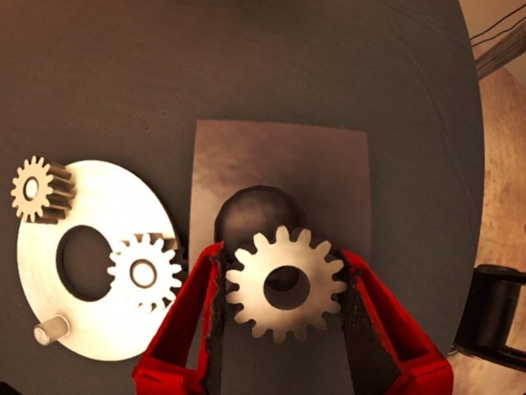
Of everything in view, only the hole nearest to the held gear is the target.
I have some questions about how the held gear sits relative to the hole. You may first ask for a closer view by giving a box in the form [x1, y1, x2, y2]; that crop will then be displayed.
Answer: [120, 115, 400, 395]
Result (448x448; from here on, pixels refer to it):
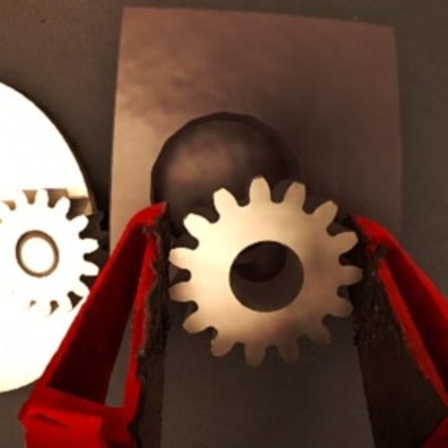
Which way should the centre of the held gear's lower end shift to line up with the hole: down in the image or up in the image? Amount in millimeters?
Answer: Up, 17.9 mm
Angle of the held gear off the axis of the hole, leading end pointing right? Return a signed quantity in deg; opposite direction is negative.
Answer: 6
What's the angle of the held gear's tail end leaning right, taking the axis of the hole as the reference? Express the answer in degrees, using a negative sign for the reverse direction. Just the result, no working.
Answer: -6
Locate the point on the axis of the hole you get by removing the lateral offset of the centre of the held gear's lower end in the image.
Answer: (232, 188)
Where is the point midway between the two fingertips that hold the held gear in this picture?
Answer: (261, 233)
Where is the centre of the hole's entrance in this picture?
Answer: (227, 188)
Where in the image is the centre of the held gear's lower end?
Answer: (258, 255)
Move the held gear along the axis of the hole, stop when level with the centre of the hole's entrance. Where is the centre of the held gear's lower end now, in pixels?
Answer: (250, 248)
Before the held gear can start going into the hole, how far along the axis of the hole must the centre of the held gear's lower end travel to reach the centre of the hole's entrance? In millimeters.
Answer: Unclear when looking along the axis: probably 5 to 18 mm. A look from the side would help.
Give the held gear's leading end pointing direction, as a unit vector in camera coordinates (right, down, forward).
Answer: [0.01, 0.11, 0.99]
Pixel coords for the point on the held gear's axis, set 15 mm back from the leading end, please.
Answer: (262, 266)
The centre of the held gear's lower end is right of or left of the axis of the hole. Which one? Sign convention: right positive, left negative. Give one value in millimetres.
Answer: 6.9
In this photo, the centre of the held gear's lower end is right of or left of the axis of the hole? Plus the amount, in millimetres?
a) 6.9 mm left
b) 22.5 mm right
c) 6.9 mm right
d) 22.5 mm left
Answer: c
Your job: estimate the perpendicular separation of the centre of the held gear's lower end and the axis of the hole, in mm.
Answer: 19.2 mm
